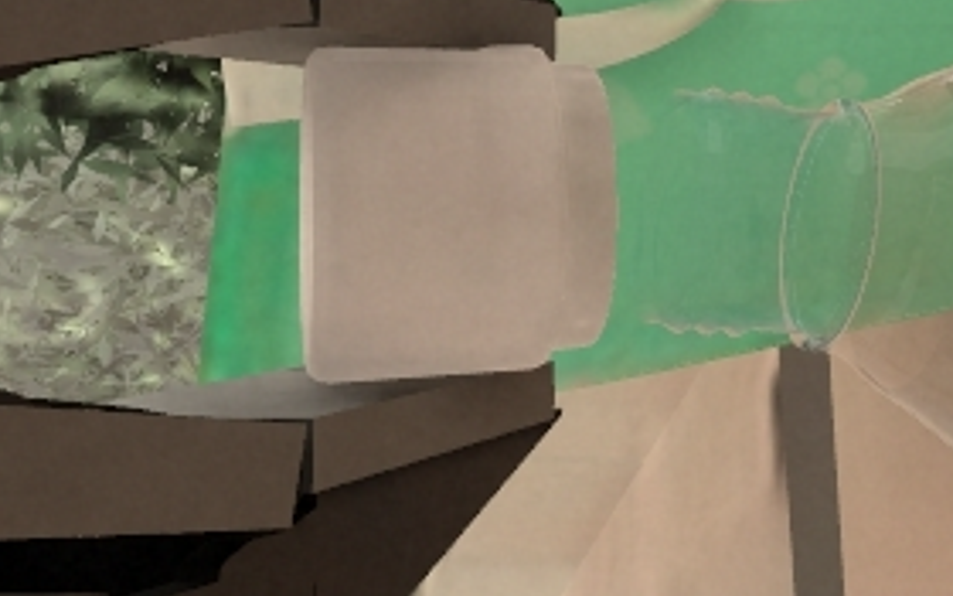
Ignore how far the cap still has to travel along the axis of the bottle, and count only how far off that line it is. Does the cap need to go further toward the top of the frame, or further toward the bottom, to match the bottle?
Further toward the top
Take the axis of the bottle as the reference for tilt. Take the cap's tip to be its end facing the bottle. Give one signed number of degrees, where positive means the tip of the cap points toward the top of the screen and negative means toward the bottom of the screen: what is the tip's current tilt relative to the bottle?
8.8
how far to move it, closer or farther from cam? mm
farther, 2.7 mm
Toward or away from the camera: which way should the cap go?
Away from the camera
